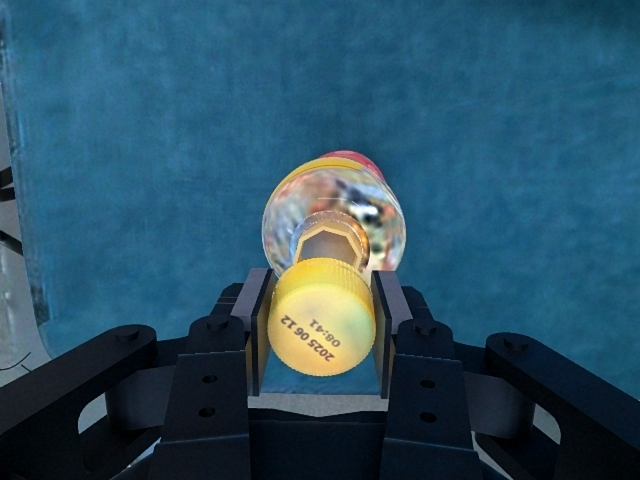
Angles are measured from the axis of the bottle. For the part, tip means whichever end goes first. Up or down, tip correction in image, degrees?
Down 12°
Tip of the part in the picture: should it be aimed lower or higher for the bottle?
lower
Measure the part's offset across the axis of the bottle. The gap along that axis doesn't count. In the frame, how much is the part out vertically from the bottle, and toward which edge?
4.9 mm, toward the bottom edge
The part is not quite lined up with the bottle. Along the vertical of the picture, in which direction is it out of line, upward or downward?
Downward
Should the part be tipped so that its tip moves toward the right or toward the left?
Its tip should move toward the right.
